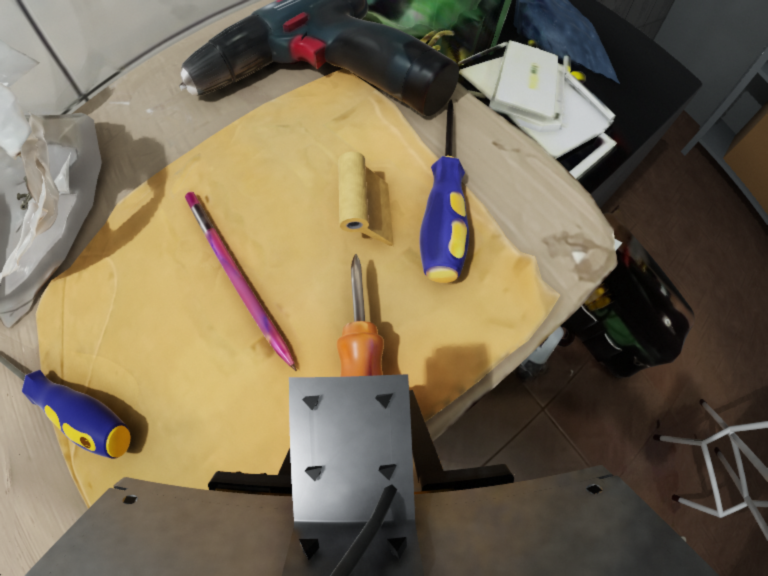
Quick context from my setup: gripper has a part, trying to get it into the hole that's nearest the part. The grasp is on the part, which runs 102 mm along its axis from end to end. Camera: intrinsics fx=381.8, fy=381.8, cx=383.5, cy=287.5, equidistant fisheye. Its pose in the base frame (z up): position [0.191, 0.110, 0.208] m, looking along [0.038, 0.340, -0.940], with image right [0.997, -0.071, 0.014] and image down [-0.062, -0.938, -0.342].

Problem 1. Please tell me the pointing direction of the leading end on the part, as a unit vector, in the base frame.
[0.01, 1.00, -0.01]
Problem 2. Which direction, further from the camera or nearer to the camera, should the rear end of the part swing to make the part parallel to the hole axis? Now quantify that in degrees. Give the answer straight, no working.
0°
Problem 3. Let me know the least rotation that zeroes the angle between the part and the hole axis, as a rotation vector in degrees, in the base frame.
[0, 0, 0]
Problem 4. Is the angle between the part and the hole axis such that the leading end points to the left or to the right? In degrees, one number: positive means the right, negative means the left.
0
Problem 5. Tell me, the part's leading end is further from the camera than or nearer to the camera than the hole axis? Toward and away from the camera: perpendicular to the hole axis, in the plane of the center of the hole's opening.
Further
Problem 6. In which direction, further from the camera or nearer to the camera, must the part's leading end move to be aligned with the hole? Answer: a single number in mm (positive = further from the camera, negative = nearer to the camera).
-8.9
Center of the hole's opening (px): x=354, y=225
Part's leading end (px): x=355, y=254
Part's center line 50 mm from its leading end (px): x=359, y=345
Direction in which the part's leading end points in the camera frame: [-0.06, -0.94, 0.35]
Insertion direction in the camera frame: [-0.07, -0.94, 0.34]
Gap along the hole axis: 12.7 mm
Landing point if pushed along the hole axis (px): x=354, y=233
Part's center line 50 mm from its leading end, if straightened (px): x=360, y=345
